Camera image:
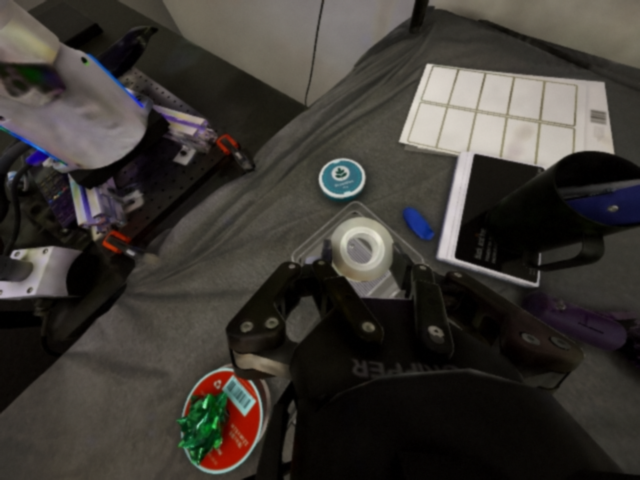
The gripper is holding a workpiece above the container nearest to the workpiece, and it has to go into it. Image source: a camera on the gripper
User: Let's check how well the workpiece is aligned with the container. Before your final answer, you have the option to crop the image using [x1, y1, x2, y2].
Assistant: [220, 180, 440, 400]
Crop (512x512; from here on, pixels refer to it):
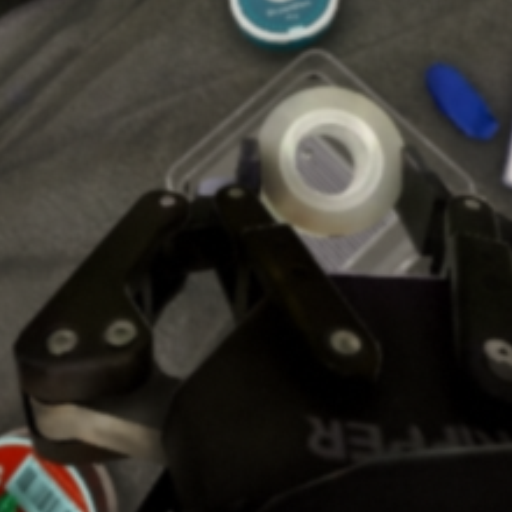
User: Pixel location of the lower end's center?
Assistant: [321, 166]
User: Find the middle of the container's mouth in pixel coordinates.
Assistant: [315, 183]
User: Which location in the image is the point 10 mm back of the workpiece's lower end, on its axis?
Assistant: [325, 162]
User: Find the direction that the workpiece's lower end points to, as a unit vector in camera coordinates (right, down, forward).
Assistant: [0.01, 0.22, 0.98]
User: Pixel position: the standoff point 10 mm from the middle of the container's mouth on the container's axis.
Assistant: [317, 178]
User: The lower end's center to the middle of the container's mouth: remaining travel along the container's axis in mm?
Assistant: Hard to tell from nearly end-on: roughly 4 to 26 mm. A side view would settle it.
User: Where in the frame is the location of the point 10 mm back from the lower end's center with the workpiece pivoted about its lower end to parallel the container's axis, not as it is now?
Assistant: [323, 159]
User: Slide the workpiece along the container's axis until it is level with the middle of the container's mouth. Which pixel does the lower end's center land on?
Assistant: [316, 179]
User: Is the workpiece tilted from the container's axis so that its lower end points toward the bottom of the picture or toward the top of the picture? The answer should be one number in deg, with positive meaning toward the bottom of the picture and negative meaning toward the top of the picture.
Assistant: -6
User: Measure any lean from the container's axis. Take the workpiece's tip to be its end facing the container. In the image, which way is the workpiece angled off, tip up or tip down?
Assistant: Tip up
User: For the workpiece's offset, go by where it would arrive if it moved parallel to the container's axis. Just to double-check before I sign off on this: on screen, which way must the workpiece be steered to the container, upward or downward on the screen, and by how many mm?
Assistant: Downward, 2 mm
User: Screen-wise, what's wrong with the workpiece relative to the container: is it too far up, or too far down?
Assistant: It's too far up on the screen.
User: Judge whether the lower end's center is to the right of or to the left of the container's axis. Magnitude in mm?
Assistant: 1 mm right
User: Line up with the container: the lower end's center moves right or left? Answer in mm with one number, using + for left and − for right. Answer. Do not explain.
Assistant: +1
